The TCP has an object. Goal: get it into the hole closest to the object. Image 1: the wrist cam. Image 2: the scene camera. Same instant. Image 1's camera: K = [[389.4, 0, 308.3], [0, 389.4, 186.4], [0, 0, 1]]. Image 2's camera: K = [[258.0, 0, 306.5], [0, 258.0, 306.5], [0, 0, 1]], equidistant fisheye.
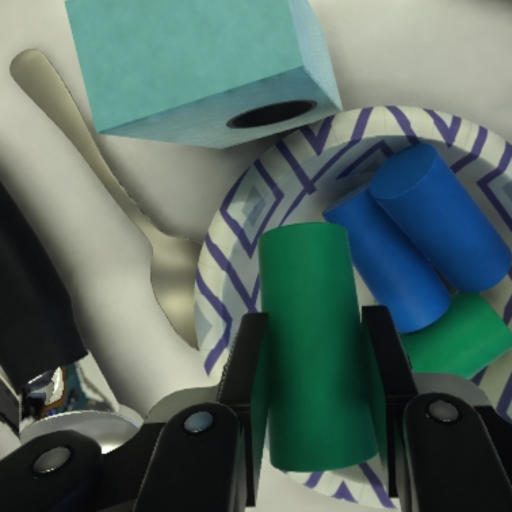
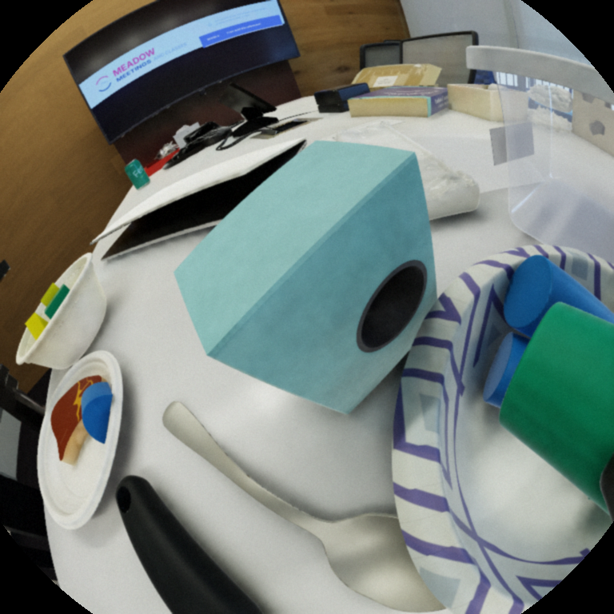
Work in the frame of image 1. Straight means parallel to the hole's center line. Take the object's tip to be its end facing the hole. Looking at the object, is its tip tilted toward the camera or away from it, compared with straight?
away

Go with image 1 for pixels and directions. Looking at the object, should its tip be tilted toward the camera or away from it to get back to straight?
toward

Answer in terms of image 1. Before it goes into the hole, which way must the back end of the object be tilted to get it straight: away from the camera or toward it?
The back end must be tilted 22° away from the camera.

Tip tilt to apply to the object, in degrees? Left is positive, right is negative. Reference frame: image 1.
+8°

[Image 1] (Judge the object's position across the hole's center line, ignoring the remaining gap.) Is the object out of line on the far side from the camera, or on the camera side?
On the camera side, 15.7 mm.

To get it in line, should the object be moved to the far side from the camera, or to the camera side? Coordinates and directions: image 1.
To the far side from the camera, 15.7 mm.
